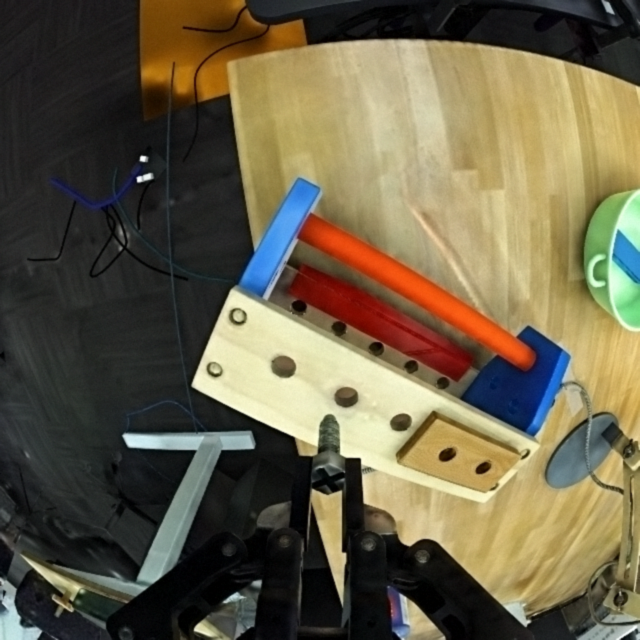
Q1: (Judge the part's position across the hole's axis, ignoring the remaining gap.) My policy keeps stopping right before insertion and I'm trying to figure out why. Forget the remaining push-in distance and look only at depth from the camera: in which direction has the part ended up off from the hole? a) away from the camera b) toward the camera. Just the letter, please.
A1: a
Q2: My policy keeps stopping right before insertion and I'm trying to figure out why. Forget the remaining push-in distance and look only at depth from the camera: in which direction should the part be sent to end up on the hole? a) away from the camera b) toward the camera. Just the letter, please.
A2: b
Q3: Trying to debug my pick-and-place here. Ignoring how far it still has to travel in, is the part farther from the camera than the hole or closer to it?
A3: Farther
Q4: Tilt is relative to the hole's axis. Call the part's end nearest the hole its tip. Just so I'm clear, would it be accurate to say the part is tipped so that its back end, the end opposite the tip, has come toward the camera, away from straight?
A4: Yes
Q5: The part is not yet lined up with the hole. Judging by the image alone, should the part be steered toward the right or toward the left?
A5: Toward the right
